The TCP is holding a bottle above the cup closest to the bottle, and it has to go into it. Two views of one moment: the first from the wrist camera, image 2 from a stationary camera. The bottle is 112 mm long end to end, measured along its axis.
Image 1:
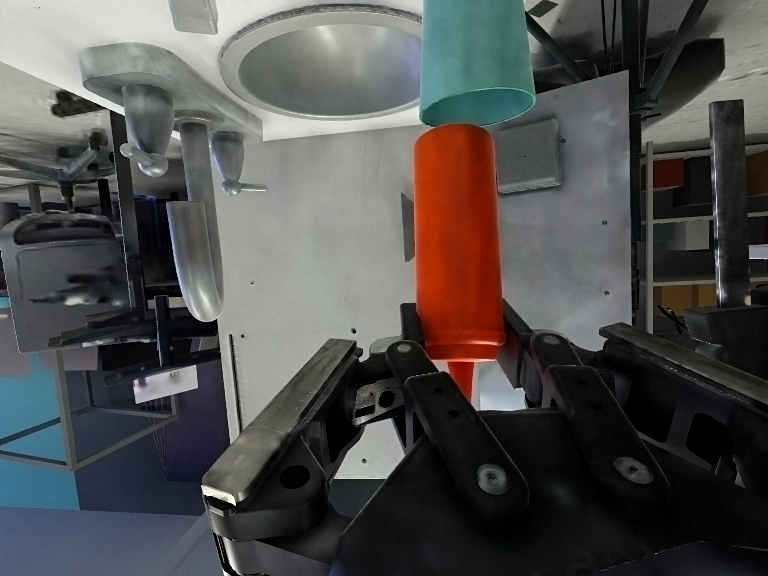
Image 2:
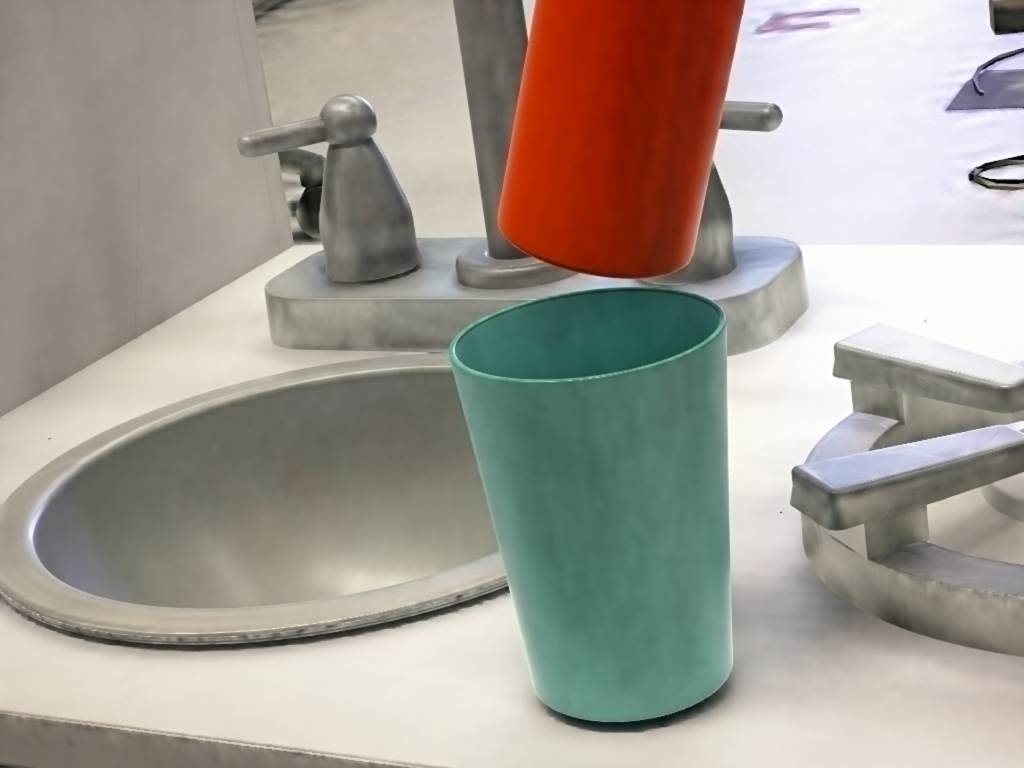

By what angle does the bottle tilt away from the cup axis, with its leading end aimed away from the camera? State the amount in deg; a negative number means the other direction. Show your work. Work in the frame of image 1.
If it were straight, the bottle would be seen about 76° from end-on
It's seen about 58° from end-on
Its rear end leans 76 - 58 = 18° towards the camera, so its leading end points away from the camera
So: 18
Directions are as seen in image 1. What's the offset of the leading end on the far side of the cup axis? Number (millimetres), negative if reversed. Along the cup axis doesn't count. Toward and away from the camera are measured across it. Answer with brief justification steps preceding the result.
Image 1: leading end at (452, 146), cup at (475, 111)
Image 2: leading end at (594, 240), cup at (586, 331)
Let g be the gap along the axis, d the offset away from image 1's camera, and s the offset to the right in image 1
s ≈ -10.4 mm
In image 1 it looks 12.6 mm out along the axis: 0.95 g + 0.3 d + 0.01 s = 12.6
In image 2 it looks 3.5 mm across the axis (right is positive): -0.94 d - 0.35 s = 3.5
Solving: g = 13.3 mm, d = 0.1 mm
So: 0.1
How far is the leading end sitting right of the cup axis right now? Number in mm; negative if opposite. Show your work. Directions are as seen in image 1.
Leading end at (452, 146), cup at (475, 111)
Gap along the axis ≈ 13.3 mm
Pushed straight in, it lands at (451, 115)
Its miss has a component of 24.8 px left
Scale that way ≈ 2.37 px/mm
Offset = 24.8 / 2.37 = 10.5 mm
So: -10.5
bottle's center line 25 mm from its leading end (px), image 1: (454, 199)
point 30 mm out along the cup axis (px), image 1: (478, 182)
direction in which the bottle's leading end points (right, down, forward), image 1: [0.00, -0.98, 0.21]
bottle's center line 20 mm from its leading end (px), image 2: (614, 133)
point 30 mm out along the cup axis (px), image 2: (563, 164)
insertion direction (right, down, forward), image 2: [0.14, 0.93, 0.33]
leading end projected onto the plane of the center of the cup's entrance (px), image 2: (603, 311)
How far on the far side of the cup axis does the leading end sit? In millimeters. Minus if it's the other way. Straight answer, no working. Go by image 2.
9.9
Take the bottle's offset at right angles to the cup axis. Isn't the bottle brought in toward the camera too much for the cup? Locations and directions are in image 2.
No
